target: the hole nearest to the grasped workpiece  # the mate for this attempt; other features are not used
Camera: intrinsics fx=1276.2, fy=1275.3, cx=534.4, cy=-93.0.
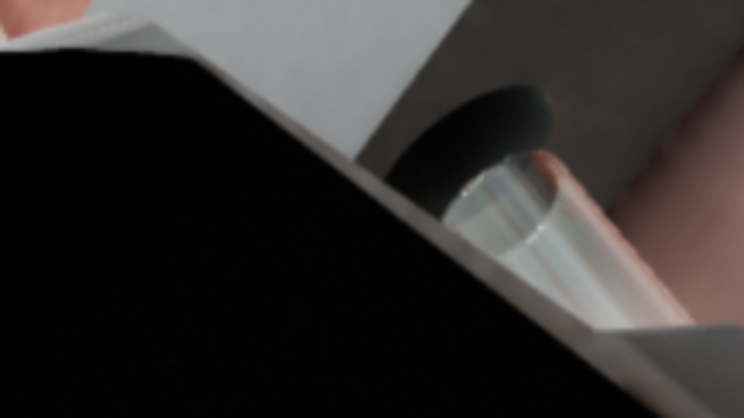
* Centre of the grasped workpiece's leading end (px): (501, 208)
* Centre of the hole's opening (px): (466, 164)
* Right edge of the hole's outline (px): (550, 98)
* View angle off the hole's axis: 63 deg
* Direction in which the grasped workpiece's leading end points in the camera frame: [-0.53, -0.51, 0.67]
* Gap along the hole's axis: 2.2 mm
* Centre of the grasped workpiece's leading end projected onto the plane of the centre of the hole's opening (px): (487, 188)
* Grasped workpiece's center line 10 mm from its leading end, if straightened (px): (574, 304)
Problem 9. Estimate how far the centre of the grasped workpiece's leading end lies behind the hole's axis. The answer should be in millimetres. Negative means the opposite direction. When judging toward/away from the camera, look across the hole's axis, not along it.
5.5
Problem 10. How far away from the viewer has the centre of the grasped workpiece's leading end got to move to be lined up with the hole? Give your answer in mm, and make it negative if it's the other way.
-5.5
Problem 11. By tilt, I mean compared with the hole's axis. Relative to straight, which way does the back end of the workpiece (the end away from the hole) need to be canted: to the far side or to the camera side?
Far side
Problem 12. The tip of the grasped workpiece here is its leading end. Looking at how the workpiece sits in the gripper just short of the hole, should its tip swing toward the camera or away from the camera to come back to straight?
Its tip should swing 9° toward the camera.
